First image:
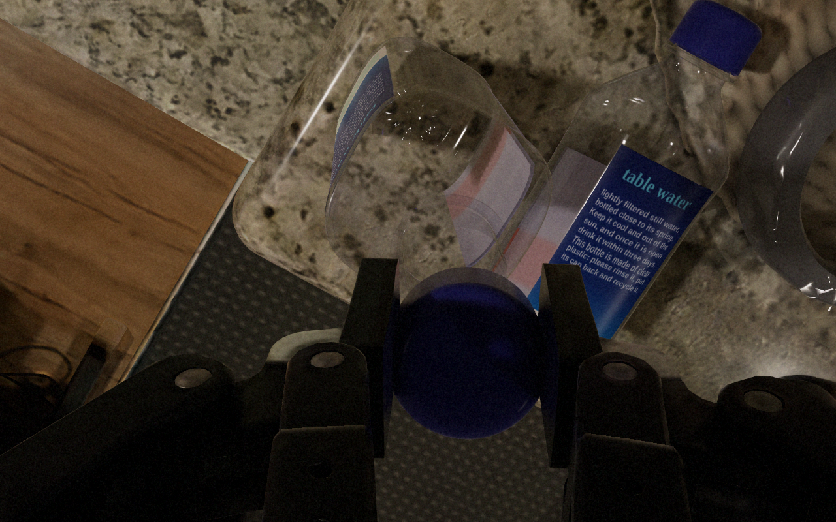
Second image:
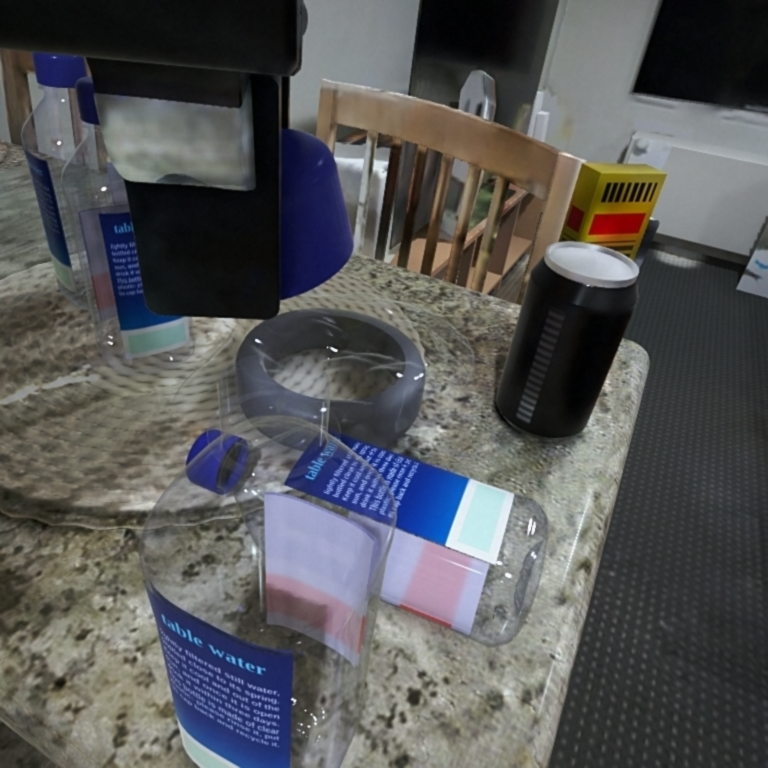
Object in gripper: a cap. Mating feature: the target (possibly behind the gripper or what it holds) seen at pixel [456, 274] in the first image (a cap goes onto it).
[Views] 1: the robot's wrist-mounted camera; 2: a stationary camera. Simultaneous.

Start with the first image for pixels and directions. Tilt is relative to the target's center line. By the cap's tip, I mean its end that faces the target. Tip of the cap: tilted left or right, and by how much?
Right by 2°
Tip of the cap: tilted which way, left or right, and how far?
2° to the right
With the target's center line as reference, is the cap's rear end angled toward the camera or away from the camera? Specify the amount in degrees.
16° toward
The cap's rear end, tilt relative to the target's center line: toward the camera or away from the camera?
toward
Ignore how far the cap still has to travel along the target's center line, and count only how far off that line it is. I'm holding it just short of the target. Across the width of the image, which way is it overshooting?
To the left.
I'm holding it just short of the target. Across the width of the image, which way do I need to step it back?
To the right.
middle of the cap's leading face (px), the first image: (465, 339)
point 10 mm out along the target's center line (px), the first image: (460, 293)
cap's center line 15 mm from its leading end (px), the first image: (467, 360)
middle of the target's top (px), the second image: (274, 383)
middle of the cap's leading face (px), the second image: (275, 257)
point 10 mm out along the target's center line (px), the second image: (274, 346)
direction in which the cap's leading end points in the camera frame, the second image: [0.14, 0.71, 0.69]
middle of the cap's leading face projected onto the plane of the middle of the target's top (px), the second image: (275, 387)
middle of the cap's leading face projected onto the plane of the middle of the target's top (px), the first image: (450, 275)
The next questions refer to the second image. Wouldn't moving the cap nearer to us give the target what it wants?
No
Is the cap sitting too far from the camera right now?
No
